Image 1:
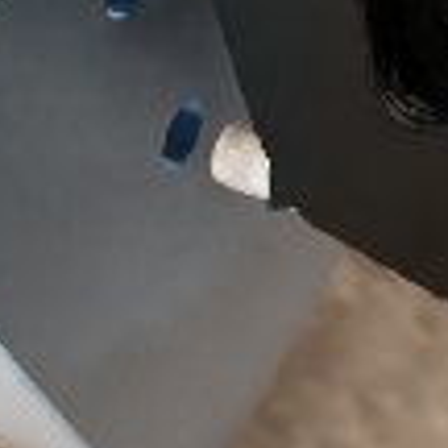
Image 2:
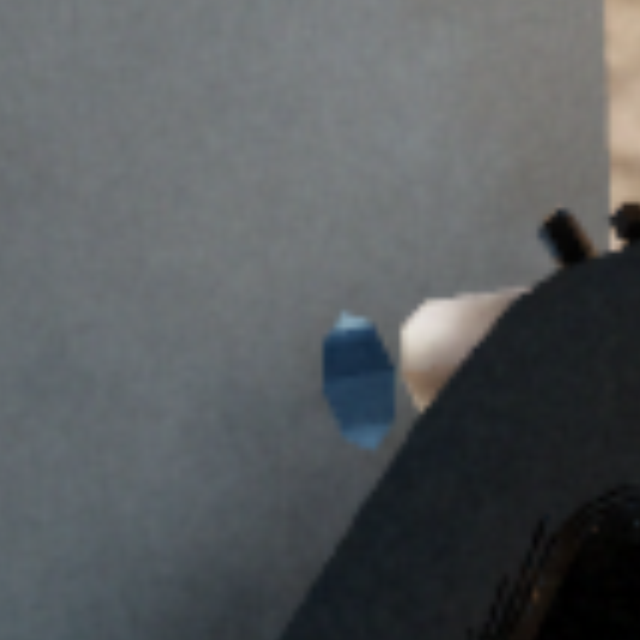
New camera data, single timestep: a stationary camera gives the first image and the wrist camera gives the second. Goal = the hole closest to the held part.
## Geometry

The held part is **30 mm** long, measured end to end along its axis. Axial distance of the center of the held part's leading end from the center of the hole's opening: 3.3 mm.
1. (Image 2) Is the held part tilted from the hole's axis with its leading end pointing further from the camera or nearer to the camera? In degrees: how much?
2.6 degrees further
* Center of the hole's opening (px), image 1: [183, 134]
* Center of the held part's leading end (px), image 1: [224, 150]
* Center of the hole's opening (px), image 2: [359, 381]
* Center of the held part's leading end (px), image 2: [428, 361]
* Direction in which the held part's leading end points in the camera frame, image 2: [-0.85, 0.18, 0.50]
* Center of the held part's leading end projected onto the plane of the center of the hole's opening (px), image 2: [357, 374]
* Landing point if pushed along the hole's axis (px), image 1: [184, 134]
